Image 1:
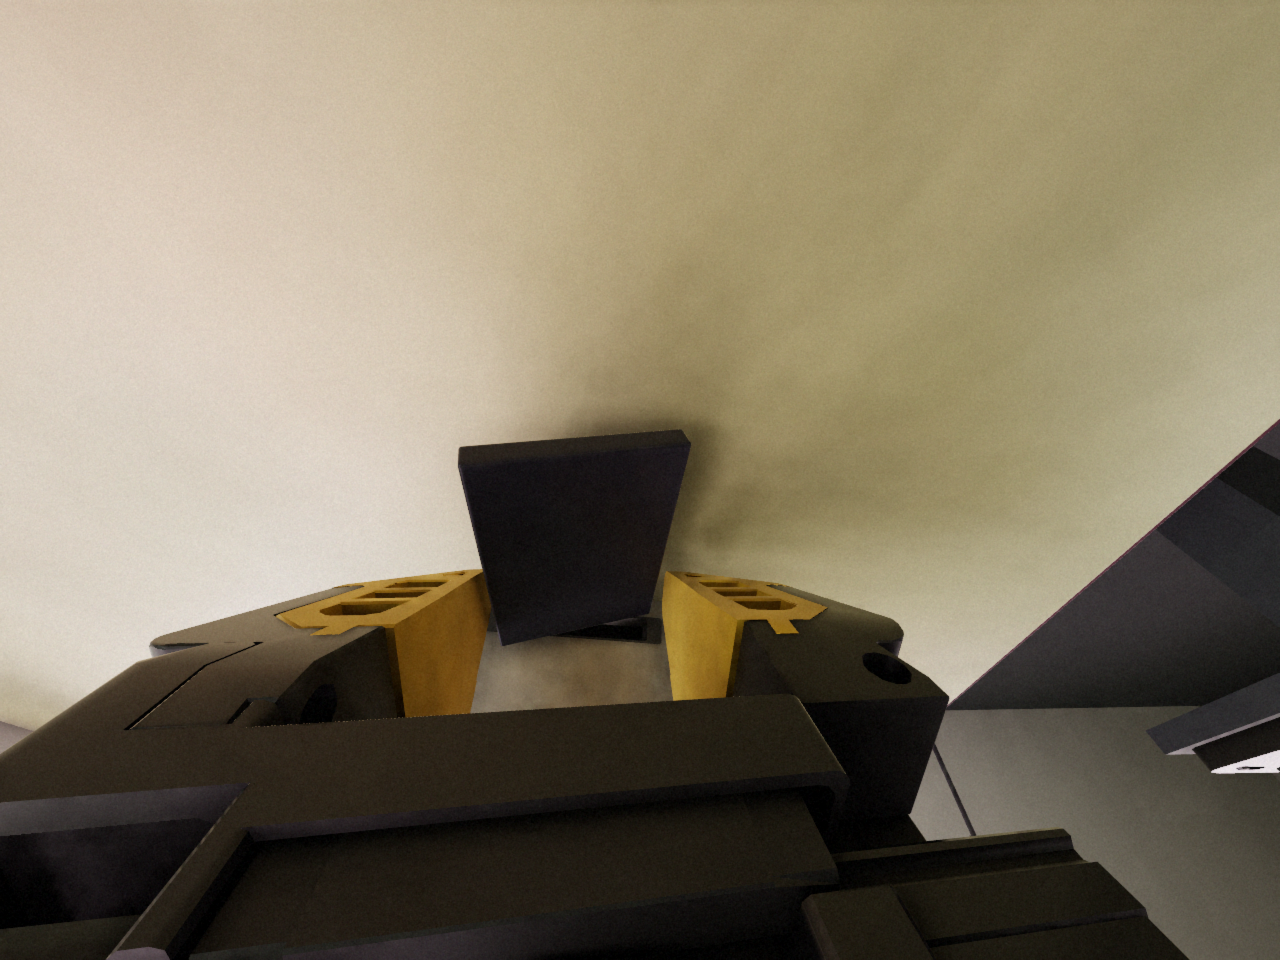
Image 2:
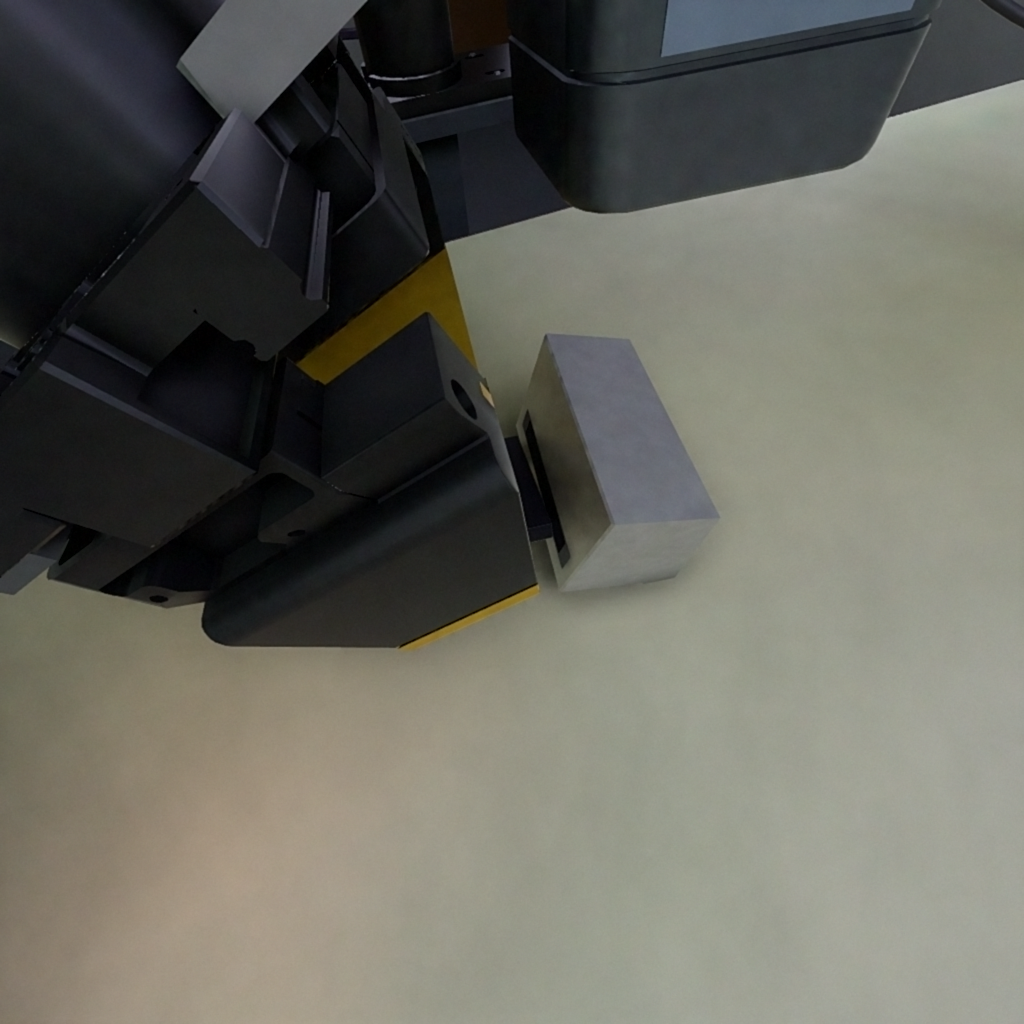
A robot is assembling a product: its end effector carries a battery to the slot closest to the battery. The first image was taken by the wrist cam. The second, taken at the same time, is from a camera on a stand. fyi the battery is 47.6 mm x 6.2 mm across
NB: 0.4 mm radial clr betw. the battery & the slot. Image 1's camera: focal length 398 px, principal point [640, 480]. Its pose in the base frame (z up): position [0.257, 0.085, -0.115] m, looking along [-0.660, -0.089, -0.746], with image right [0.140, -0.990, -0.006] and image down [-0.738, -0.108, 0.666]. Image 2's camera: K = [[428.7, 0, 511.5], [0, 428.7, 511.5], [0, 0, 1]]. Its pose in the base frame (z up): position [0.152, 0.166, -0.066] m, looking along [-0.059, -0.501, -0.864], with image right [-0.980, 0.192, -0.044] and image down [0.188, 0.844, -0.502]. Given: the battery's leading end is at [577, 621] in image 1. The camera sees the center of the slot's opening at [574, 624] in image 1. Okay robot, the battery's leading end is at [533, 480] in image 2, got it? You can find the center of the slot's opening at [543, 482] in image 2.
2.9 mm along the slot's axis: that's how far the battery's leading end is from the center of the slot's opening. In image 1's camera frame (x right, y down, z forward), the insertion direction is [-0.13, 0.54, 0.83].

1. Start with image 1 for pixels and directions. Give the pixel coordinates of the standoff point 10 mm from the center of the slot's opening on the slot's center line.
[574, 616]
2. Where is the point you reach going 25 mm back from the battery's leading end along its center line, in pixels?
[578, 575]
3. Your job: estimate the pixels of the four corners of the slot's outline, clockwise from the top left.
[501, 607], [647, 619], [646, 641], [496, 629]
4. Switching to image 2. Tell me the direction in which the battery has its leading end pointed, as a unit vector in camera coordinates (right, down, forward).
[0.98, -0.21, 0.06]
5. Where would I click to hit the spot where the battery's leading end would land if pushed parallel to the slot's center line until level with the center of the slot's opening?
[542, 480]
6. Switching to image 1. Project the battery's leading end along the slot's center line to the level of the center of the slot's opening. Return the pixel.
[577, 623]
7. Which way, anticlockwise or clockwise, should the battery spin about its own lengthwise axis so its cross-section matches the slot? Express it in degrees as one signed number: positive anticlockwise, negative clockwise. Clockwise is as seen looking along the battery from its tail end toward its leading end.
-18
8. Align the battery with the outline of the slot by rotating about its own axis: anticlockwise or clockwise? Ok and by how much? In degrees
18° clockwise
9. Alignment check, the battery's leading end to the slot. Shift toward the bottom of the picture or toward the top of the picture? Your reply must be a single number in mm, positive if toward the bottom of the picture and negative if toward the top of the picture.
0.3
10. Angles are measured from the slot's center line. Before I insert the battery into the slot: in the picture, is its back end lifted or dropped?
Lifted
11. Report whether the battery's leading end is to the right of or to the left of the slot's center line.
Right
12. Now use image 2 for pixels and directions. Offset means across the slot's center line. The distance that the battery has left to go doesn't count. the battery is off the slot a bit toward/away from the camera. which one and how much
away, 0.9 mm
